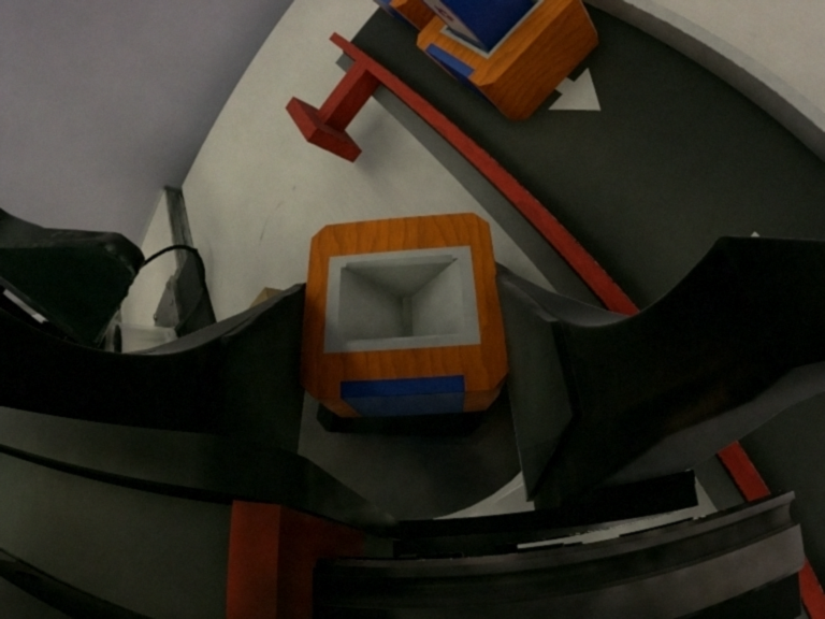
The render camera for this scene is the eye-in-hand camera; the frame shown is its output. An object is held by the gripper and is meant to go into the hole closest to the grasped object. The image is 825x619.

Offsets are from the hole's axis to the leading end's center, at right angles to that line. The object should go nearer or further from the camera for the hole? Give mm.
Nearer, 3.0 mm.

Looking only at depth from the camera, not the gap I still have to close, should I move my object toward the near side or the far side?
Toward the near side.

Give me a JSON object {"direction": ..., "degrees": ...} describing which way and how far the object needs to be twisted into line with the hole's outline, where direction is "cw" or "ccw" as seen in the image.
{"direction": "cw", "degrees": 5}

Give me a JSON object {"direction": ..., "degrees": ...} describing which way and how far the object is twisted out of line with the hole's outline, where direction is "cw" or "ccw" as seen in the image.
{"direction": "ccw", "degrees": 5}

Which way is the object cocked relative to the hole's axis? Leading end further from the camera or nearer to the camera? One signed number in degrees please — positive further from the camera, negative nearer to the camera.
12
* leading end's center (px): (409, 334)
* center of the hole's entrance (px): (402, 359)
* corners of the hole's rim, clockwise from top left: (341, 298), (481, 293), (482, 436), (313, 430)
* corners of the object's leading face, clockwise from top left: (334, 270), (482, 258), (499, 409), (328, 417)
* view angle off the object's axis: 22°
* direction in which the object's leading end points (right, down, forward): [0.09, 0.41, 0.91]
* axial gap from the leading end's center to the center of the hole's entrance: 10.6 mm
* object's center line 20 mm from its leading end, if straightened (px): (400, 302)
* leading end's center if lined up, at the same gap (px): (397, 345)
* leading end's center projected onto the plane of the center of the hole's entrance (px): (414, 348)
